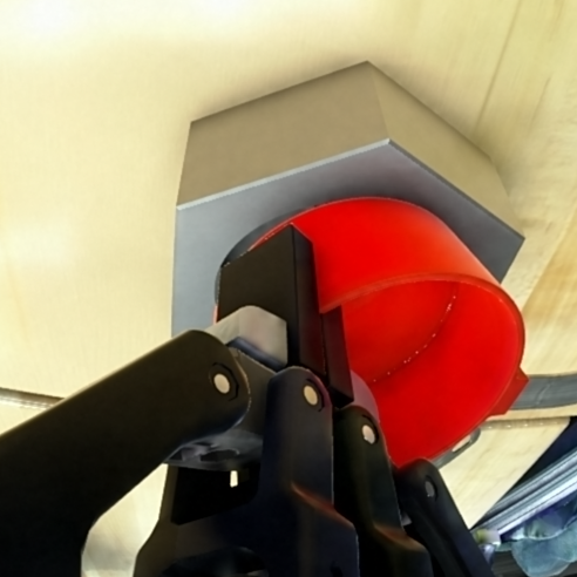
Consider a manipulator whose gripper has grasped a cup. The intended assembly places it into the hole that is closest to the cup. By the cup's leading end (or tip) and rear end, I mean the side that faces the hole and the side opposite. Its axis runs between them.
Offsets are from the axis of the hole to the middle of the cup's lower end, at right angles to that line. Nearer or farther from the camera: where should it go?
farther
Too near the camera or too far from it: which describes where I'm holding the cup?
Too near the camera.
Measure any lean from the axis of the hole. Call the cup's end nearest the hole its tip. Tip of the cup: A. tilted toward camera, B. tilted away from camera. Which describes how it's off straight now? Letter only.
B
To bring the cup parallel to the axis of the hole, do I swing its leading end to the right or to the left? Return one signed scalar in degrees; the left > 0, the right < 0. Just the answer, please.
-13
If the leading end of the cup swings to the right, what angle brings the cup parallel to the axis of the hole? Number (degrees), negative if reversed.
13
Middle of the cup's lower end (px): x=342, y=305
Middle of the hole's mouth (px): x=340, y=296
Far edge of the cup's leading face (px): x=354, y=384
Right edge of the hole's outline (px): x=463, y=279
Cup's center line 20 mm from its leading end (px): x=366, y=355
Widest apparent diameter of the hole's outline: 250 px
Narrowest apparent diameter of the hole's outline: 162 px
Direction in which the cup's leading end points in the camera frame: [-0.24, -0.44, 0.86]
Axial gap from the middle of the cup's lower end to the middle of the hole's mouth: 9 mm
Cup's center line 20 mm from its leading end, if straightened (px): x=349, y=366
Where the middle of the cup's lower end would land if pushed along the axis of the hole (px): x=339, y=280
